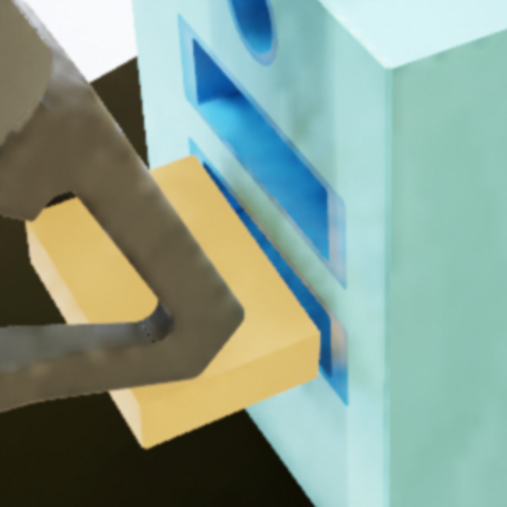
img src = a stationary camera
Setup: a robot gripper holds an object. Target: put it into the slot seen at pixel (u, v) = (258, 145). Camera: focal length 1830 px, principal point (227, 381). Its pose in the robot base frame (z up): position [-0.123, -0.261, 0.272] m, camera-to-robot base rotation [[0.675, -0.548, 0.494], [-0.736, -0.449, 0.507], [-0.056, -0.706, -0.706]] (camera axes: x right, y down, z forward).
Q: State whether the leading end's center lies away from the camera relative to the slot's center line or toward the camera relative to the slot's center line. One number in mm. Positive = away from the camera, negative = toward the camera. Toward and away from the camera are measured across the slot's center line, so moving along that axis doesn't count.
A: 11.3
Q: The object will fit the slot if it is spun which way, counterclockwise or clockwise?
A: counterclockwise
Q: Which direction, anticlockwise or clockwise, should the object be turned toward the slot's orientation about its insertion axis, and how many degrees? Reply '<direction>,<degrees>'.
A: anticlockwise,8
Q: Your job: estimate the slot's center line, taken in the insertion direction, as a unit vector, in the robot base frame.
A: [0.93, -0.36, 0.00]
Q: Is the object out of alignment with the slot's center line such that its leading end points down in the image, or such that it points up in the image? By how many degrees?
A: Up, 1 degree
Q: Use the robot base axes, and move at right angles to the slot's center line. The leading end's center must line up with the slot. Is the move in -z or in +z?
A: +z
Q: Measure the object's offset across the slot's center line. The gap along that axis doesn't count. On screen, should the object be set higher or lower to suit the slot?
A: higher
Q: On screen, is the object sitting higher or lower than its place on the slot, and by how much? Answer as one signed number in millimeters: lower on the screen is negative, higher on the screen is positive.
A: -19.1 mm
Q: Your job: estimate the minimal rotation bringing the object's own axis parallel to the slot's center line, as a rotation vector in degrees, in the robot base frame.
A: [0, 1, -1]
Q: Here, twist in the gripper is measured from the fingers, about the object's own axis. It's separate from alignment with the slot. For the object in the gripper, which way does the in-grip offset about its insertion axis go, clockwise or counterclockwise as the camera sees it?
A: clockwise
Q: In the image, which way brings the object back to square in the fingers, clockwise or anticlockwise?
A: anticlockwise
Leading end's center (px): (255, 262)
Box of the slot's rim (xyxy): [191, 35, 329, 263]
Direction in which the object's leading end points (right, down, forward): [0.89, -0.36, 0.28]
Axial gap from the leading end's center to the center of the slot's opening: 3.9 mm
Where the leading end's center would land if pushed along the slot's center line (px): (274, 255)
